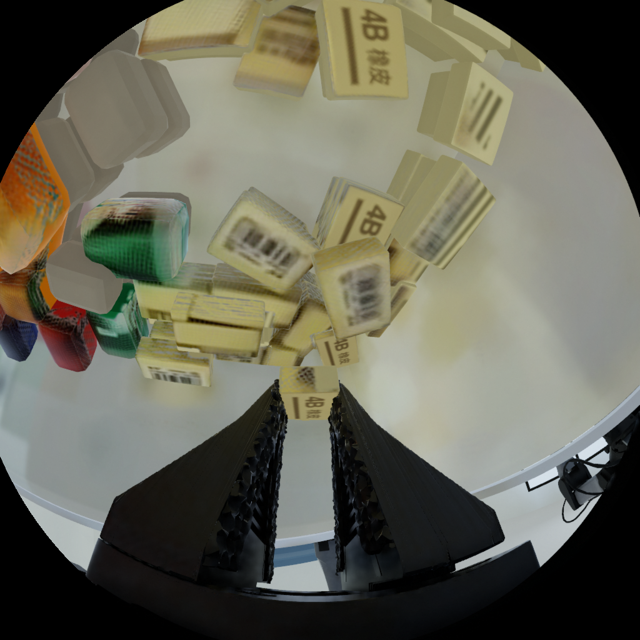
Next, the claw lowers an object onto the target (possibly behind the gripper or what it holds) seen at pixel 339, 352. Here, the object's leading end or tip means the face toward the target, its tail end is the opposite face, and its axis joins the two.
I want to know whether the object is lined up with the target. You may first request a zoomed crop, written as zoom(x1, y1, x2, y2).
zoom(180, 240, 410, 470)
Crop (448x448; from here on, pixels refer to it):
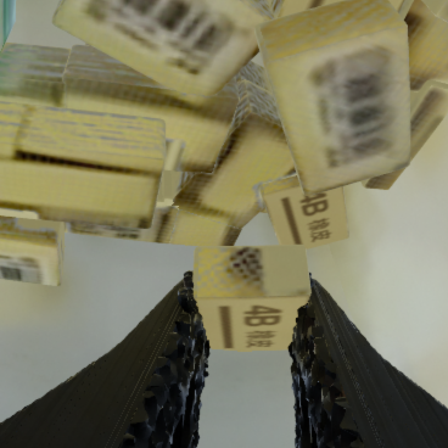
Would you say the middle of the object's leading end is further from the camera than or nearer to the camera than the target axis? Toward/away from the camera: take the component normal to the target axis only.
nearer
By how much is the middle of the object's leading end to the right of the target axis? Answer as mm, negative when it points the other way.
-16.3
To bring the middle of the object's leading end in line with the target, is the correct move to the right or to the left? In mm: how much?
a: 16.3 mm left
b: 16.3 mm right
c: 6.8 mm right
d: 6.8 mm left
b
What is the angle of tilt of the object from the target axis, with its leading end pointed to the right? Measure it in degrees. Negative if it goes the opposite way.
7
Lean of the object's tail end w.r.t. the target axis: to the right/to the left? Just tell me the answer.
left
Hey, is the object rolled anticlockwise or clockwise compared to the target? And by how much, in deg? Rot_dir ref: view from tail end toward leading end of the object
14° clockwise
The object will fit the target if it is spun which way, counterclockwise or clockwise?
counterclockwise
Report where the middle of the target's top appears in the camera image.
[310, 219]
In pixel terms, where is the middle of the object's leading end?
[249, 281]
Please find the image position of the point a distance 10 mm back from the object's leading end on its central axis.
[251, 324]
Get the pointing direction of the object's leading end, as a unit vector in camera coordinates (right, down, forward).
[-0.06, -0.75, 0.66]
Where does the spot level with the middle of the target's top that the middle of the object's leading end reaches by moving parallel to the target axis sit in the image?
[240, 229]
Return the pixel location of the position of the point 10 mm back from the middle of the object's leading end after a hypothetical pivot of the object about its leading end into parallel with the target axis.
[256, 323]
